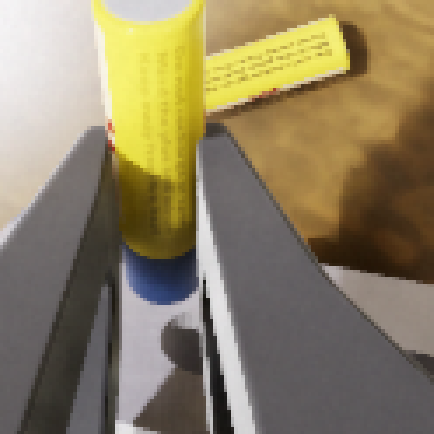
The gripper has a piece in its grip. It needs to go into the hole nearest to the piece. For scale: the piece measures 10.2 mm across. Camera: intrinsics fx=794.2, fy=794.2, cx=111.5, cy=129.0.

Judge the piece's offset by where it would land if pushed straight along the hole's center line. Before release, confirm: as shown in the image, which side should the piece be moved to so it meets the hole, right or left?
Right
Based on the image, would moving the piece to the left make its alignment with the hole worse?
Yes
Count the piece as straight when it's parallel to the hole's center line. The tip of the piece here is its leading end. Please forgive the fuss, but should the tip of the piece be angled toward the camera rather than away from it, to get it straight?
Yes
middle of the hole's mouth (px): [209, 339]
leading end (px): [165, 276]
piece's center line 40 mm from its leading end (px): [150, 30]
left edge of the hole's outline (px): [159, 339]
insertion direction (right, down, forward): [0.06, 0.90, 0.44]
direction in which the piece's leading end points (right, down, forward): [0.08, 0.70, 0.71]
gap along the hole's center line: 11.1 mm
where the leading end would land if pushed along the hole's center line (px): [167, 343]
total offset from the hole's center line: 5.7 mm
